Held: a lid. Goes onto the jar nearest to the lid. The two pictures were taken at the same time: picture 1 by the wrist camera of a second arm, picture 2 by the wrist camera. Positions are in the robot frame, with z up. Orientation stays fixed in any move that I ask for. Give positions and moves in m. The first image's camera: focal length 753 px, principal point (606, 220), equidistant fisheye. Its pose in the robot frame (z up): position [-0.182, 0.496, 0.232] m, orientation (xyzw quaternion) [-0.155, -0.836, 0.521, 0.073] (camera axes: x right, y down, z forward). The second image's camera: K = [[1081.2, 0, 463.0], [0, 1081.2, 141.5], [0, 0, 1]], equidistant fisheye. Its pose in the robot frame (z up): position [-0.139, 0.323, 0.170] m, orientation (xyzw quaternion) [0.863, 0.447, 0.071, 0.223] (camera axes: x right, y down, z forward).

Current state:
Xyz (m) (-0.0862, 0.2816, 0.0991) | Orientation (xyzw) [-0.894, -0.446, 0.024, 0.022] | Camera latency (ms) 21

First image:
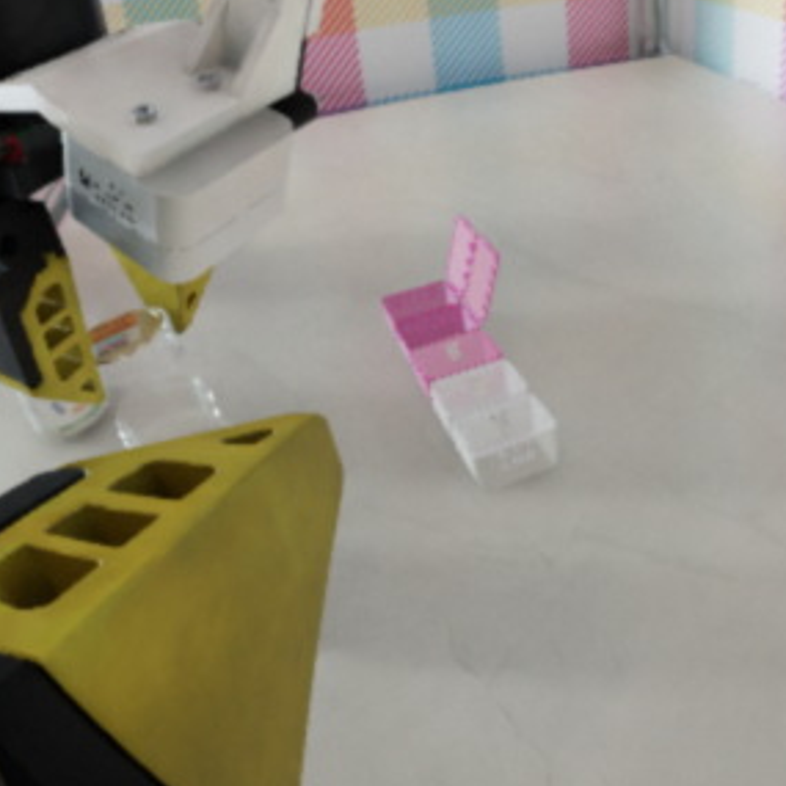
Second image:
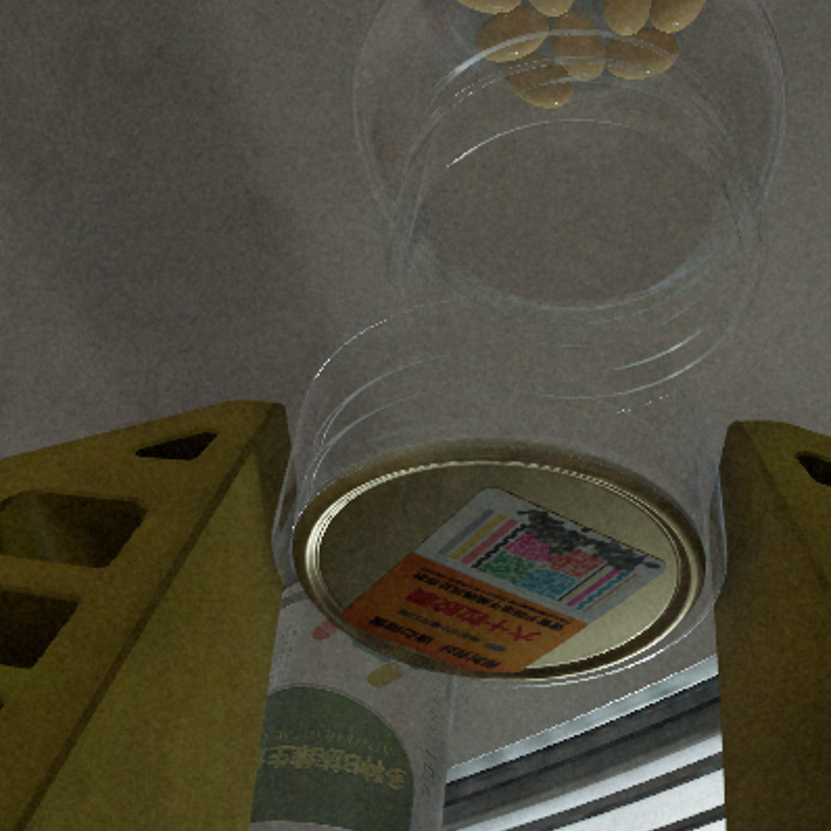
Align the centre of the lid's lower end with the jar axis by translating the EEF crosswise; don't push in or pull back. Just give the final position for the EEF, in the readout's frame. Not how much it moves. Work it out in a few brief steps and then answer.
Now at (-0.0862, 0.2816, 0.0991)
Move by (-0.0111, 0.0148, 0.0000)
x: -0.0862 - 0.0111 = -0.0973
y: 0.2816 + 0.0148 = 0.2964
z: 0.0991 + 0.0000 = 0.0991
So: (-0.0973, 0.2964, 0.0991)
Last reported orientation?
[-0.894, -0.446, 0.024, 0.022]
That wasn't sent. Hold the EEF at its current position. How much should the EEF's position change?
(0.0000, 0.0000, 0.0000)
